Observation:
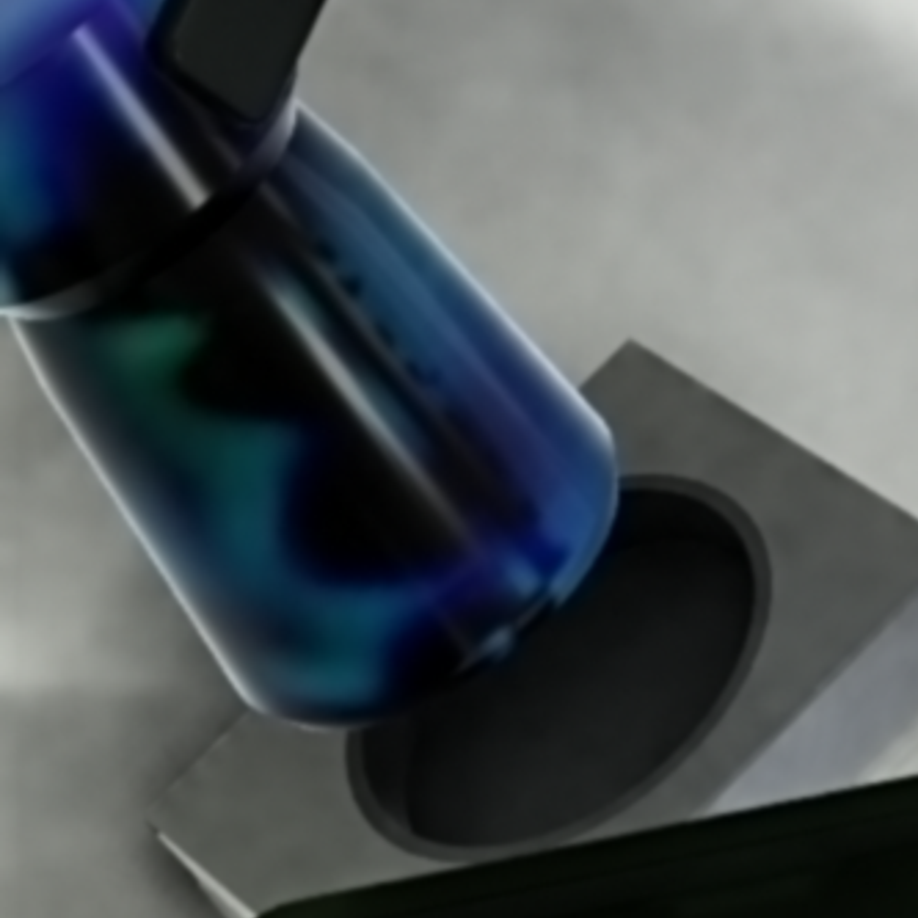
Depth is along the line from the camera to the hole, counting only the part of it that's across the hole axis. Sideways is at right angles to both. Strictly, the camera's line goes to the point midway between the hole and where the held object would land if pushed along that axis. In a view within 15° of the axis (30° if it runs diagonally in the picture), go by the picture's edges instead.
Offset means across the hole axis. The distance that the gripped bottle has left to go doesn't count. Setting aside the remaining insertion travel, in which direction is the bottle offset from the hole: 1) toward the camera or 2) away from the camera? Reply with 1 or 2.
2
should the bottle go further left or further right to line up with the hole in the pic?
further right
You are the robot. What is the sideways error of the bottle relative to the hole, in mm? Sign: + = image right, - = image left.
-5.8 mm
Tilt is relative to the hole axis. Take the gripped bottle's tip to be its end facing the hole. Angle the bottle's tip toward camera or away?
away
